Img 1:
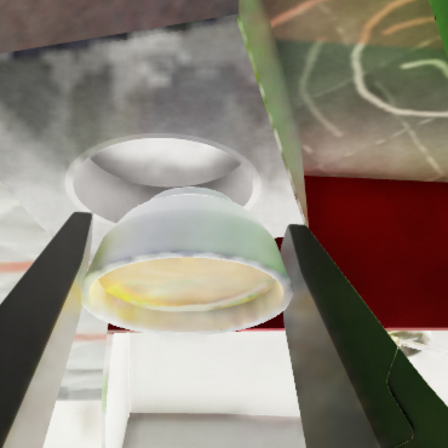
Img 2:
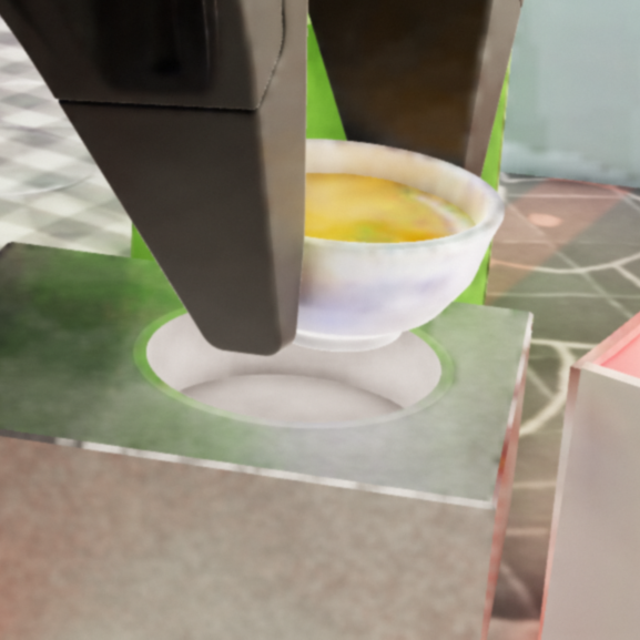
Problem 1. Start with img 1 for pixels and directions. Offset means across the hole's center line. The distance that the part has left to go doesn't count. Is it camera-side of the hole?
No.
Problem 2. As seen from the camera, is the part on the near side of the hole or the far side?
far
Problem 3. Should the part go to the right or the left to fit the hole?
It should go to the left.
